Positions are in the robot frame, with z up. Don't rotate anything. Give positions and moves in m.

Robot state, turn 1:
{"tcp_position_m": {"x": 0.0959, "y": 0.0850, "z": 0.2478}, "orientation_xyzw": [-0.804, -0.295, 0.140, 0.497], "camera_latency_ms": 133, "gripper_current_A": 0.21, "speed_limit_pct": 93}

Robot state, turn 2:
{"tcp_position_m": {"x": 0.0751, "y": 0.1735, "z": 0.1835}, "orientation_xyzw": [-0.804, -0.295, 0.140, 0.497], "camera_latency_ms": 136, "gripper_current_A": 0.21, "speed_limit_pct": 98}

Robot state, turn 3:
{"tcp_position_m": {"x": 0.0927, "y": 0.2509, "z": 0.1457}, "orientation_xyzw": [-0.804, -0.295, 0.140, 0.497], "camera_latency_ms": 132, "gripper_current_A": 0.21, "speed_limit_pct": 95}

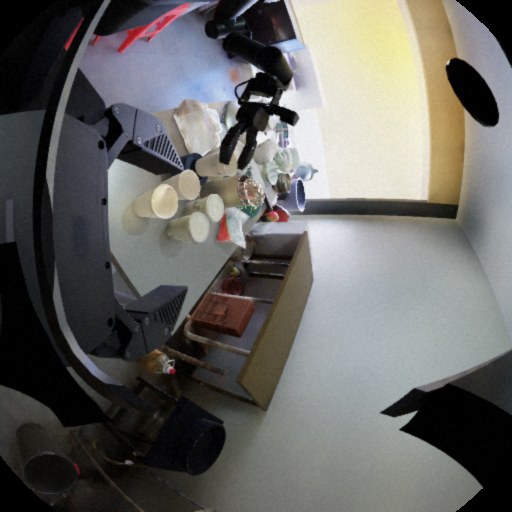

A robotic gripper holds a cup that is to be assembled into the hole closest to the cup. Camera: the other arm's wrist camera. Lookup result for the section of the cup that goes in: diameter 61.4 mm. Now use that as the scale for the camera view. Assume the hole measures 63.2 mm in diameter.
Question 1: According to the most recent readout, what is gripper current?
0.21 A
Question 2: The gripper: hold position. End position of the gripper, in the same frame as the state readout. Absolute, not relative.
{"x": 0.0927, "y": 0.2509, "z": 0.1457}
